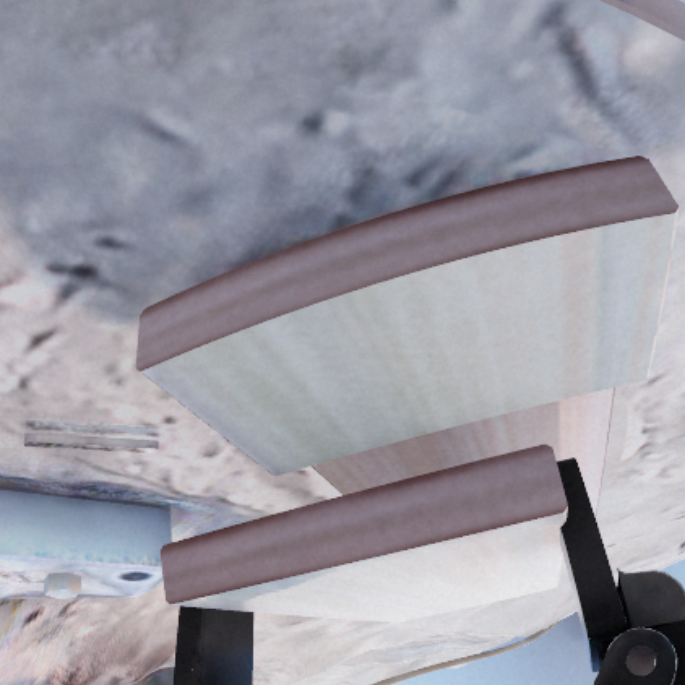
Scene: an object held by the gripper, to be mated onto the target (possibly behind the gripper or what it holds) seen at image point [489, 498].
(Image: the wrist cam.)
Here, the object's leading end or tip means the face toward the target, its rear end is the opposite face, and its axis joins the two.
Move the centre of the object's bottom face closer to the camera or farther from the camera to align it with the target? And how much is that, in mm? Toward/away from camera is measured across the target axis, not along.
3.0 mm closer
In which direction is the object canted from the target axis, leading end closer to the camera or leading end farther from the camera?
closer
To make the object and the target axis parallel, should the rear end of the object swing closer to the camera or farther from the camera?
closer
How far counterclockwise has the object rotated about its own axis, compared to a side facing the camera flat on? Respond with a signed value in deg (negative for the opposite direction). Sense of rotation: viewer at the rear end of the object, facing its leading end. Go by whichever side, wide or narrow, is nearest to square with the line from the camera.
10
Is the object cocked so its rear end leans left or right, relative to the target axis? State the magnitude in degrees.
1 deg right
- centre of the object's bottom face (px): (433, 557)
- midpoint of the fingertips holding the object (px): (378, 498)
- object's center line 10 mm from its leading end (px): (440, 588)
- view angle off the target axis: 71 deg
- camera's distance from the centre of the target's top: 19.1 cm
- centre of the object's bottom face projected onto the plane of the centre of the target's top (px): (425, 514)
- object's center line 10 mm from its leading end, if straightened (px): (439, 587)
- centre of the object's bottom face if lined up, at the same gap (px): (498, 541)
